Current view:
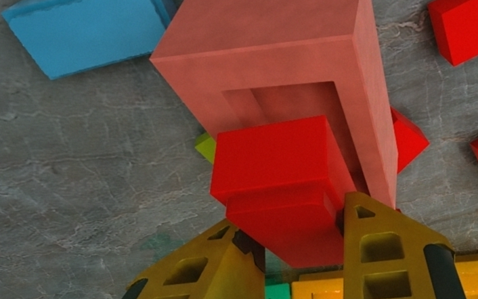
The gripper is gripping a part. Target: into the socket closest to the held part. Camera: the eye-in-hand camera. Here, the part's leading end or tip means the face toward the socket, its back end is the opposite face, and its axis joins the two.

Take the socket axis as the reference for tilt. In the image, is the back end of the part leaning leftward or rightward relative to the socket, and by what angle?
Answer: Rightward, 10°

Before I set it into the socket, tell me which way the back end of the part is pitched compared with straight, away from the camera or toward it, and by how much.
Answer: Away from the camera by 2°

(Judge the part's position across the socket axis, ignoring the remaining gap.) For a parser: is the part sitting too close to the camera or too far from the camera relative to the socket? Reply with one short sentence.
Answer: It is too close to the camera.
